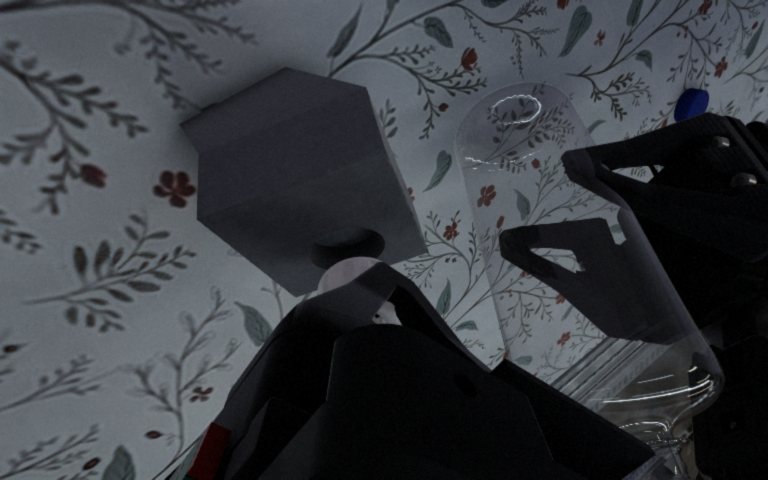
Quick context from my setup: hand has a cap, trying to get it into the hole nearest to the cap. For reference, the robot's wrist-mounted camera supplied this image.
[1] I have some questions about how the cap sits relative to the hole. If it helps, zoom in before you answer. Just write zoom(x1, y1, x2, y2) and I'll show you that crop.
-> zoom(270, 160, 460, 350)
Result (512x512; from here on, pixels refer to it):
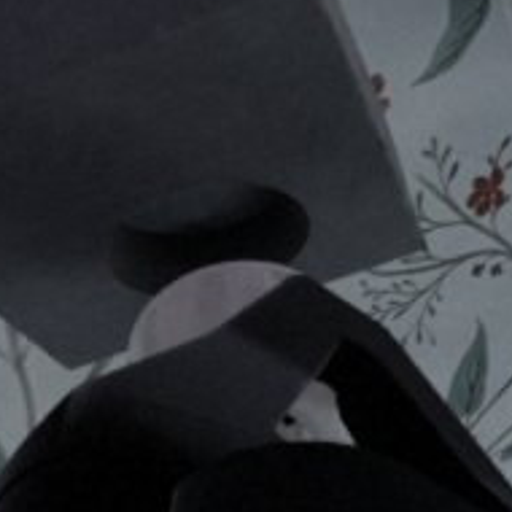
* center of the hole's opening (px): (209, 244)
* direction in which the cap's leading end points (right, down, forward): [-0.15, -0.52, 0.84]

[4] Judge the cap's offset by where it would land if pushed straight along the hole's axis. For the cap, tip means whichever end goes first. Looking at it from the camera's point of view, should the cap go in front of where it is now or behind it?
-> behind

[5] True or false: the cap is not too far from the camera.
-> True

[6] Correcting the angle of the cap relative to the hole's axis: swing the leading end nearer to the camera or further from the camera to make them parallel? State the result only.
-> nearer

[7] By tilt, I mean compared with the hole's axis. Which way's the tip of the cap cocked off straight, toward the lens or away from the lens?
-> Away
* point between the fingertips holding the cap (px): (263, 401)
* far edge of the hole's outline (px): (219, 294)
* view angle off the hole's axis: 58 deg
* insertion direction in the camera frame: [-0.21, -0.82, 0.53]
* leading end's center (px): (239, 352)
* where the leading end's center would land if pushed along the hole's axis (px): (213, 226)
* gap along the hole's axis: 19.5 mm
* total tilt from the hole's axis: 25 deg
